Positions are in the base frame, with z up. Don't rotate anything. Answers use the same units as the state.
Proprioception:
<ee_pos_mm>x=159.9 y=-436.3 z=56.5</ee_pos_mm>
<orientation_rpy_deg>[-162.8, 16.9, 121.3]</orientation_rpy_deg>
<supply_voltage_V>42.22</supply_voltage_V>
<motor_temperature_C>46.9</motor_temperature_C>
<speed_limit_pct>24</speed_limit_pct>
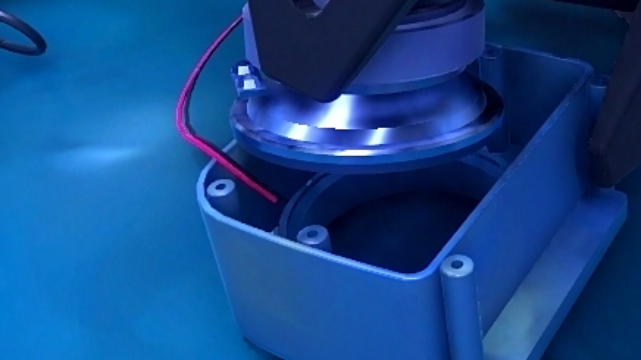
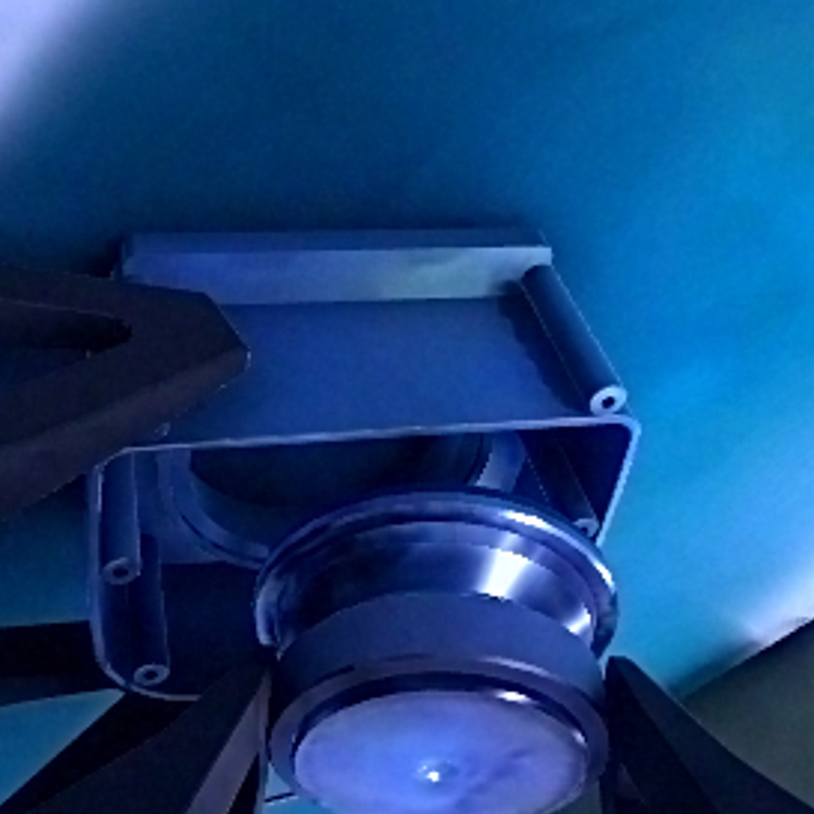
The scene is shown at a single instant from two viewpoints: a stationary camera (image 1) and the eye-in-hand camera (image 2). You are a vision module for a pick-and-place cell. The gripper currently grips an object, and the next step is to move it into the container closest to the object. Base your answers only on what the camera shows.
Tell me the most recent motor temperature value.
46.9 C
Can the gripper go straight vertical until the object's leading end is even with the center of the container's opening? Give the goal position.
x=159.9 y=-436.3 z=48.9
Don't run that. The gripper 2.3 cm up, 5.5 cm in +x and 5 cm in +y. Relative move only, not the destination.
x=55.0 y=50.0 z=23.0
